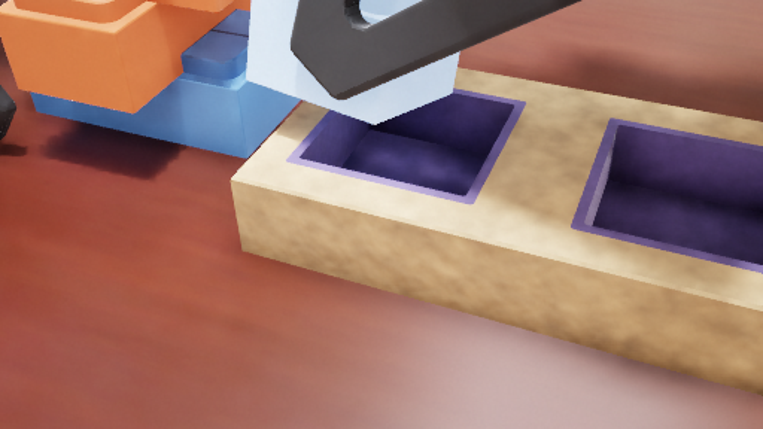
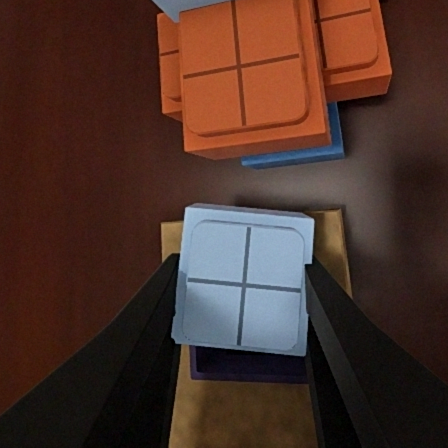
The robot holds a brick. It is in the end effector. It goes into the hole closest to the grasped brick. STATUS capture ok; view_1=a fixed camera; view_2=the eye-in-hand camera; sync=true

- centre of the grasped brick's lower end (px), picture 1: (352, 87)
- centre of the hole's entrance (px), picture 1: (411, 130)
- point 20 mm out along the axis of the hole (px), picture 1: (412, 42)
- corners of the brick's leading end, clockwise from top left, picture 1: (244, 80), (334, 56), (452, 93), (375, 125)
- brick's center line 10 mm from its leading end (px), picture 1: (358, 40)
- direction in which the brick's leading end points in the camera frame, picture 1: [-0.14, 0.89, 0.43]
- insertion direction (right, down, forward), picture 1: [0.02, 0.78, 0.63]
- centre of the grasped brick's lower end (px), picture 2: (244, 263)
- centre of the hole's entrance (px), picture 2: (248, 309)
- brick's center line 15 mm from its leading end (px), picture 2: (244, 275)
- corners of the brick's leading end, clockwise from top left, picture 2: (195, 202), (303, 212), (295, 327), (183, 315)
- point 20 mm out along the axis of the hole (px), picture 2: (227, 331)
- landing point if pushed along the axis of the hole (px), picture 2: (250, 260)
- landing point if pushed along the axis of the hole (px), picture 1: (353, 113)

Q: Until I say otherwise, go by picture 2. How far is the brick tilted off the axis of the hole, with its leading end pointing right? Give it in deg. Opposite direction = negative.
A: -15.6

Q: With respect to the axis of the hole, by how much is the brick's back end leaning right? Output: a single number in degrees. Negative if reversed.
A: 15.6

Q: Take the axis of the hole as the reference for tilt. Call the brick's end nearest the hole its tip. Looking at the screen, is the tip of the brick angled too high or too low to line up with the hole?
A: Too high

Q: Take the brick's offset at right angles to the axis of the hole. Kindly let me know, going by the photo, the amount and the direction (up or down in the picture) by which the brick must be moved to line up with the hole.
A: Down, 14.0 mm

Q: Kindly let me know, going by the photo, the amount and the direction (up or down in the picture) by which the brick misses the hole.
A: Up, 14.0 mm

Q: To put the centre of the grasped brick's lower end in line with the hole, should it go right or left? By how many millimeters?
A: 0.6 mm left

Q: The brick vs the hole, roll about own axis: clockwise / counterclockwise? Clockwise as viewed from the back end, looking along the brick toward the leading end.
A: clockwise

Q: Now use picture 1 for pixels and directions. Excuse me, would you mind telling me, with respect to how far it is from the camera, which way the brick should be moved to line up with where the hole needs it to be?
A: Nearer the camera

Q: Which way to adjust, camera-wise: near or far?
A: Near.
